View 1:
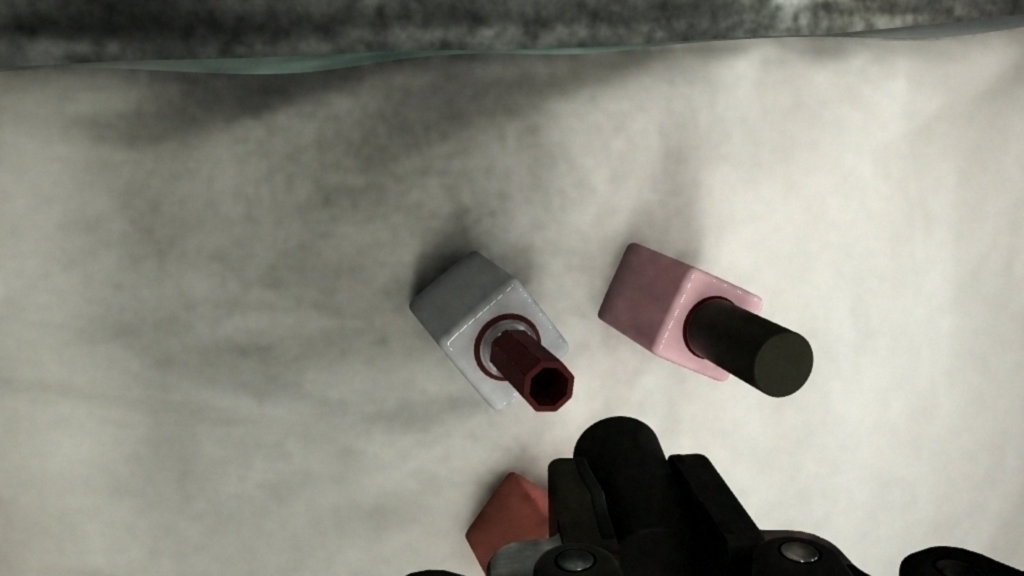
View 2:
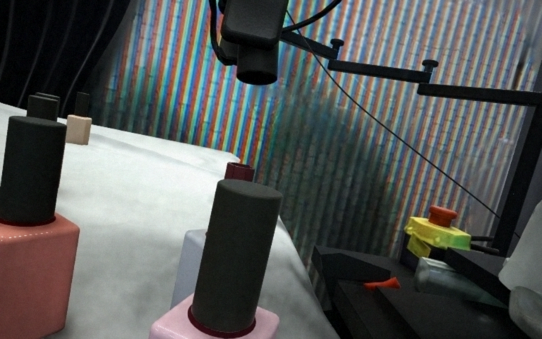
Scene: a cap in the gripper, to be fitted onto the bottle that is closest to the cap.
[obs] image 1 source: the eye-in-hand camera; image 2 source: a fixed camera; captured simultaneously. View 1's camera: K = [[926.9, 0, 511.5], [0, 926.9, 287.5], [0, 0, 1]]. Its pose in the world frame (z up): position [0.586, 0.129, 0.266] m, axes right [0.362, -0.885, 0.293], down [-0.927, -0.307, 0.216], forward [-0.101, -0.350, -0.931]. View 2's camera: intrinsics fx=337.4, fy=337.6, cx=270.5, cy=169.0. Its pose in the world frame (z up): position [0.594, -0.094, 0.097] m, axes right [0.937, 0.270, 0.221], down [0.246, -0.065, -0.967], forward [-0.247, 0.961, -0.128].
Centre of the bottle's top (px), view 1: (549, 386)
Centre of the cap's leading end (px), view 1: (616, 453)
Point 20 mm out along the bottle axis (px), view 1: (580, 416)
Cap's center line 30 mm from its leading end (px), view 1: (648, 553)
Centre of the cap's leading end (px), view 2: (256, 78)
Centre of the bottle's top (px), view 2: (241, 165)
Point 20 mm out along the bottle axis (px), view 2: (251, 119)
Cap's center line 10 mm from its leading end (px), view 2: (258, 55)
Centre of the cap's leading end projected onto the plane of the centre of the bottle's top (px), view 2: (238, 165)
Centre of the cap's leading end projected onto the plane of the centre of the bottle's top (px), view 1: (552, 392)
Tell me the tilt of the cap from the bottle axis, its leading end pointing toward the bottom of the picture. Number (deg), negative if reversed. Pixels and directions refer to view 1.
-9
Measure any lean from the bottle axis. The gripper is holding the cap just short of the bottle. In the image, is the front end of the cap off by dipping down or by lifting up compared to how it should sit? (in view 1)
up
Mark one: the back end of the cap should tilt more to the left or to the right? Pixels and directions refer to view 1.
right
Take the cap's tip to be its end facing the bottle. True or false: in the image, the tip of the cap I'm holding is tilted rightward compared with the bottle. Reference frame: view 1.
True
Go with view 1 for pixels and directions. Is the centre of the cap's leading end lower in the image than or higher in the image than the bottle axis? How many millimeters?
Lower, 2 mm
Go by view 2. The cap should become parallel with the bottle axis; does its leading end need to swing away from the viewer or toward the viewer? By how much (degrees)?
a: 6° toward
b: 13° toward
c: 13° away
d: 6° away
c
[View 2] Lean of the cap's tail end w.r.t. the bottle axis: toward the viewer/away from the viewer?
Away
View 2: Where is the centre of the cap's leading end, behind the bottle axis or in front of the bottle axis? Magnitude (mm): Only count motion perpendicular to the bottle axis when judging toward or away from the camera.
In front, 1 mm
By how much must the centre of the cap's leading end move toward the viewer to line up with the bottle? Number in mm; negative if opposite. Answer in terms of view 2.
-1
